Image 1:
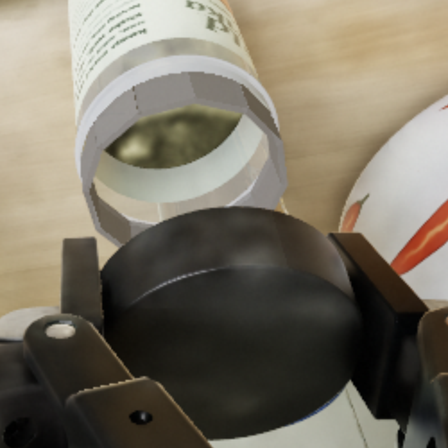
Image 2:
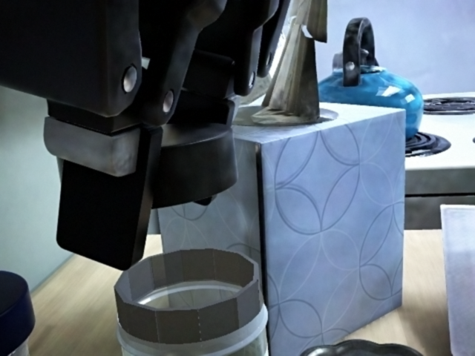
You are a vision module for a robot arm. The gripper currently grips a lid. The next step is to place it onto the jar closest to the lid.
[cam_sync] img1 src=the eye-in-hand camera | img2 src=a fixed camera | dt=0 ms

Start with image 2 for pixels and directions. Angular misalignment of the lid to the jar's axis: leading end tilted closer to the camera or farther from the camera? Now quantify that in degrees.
closer, 1 deg

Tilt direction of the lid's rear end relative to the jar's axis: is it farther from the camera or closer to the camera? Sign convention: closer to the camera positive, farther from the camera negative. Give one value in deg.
-1
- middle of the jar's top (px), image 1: (185,188)
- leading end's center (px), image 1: (215,304)
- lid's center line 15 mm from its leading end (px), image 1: (227,362)
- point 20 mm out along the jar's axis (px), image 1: (199,247)
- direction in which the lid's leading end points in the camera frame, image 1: [-0.01, -0.70, 0.72]
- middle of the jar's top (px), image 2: (187,274)
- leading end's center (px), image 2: (152,186)
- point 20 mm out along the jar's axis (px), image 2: (181,214)
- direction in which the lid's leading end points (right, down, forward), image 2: [0.09, 0.97, 0.23]
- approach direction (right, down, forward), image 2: [0.07, 0.96, 0.25]
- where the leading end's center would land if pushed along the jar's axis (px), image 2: (163,276)
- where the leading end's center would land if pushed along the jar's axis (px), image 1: (193,213)
